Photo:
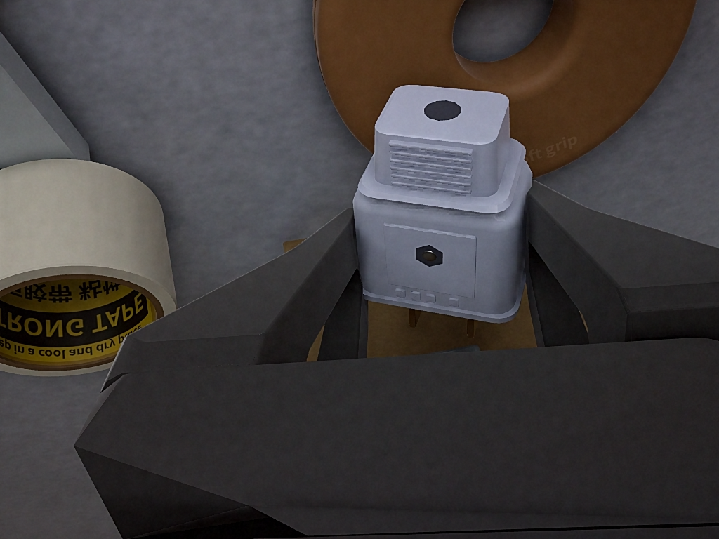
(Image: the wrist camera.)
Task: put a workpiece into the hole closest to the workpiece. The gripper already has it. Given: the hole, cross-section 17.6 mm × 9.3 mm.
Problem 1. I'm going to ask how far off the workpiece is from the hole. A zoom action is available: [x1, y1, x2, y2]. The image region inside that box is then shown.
[250, 150, 620, 520]
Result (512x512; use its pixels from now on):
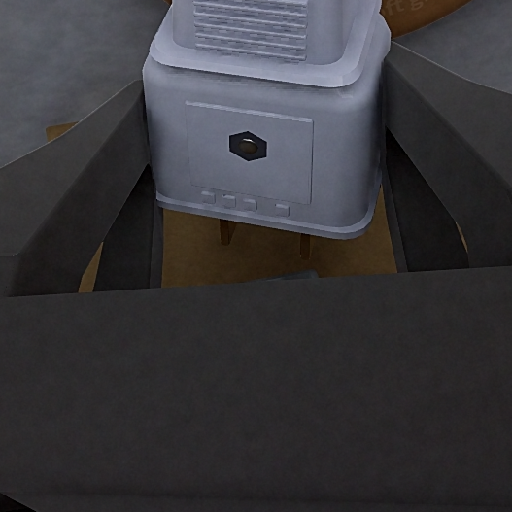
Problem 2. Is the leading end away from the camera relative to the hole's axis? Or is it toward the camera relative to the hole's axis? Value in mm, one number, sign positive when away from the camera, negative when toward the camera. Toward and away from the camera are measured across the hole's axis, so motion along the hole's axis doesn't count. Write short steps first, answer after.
Leading end at x=268, y=239, hole at x=266, y=302
Gap along the axis ≈ 11.6 mm
Pushed straight in, it lands at x=268, y=287
Its miss has a component of 14.6 px away from the camera
Scale that way ≈ 4.55 px/mm
Offset = 14.6 / 4.55 = 3.2 mm
Answer: 3.2
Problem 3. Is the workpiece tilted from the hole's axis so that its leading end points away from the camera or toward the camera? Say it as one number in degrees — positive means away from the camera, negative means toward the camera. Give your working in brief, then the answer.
If it were straight, the workpiece would be seen about 44° from end-on
It's seen about 42° from end-on
Its rear end leans 44 - 42 = 2° toward the camera, so its leading end points away from the camera
Answer: 2
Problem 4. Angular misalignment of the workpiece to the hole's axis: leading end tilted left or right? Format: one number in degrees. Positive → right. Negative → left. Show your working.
Leading end at x=268, y=239
30 mm back along its center line: x=267, y=96
If it were straight, that would be at x=270, y=92
The difference has a component of 2.6 px left
At about 7.11 px/mm, that's 2.6 / 7.11 = 0.4 mm
Its rear end leans asin(0.4 / 30) = 1° that way, so its leading end points right
Answer: 1
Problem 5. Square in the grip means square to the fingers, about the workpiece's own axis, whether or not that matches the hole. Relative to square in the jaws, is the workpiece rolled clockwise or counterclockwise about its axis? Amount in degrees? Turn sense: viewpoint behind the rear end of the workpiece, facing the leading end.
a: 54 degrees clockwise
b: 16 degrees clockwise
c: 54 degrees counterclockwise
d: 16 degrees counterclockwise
b
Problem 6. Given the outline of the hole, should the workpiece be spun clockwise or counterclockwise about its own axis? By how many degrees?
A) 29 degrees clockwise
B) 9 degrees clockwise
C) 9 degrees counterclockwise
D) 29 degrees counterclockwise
D
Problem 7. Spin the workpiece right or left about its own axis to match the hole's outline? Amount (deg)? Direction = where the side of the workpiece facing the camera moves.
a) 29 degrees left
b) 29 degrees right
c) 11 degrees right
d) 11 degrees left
b
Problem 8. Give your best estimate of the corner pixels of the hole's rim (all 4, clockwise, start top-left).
x=208, y=291, x=309, y=272, x=326, y=313, x=221, y=333
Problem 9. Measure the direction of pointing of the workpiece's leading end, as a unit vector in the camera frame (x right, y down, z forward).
[0.08, 0.72, 0.68]
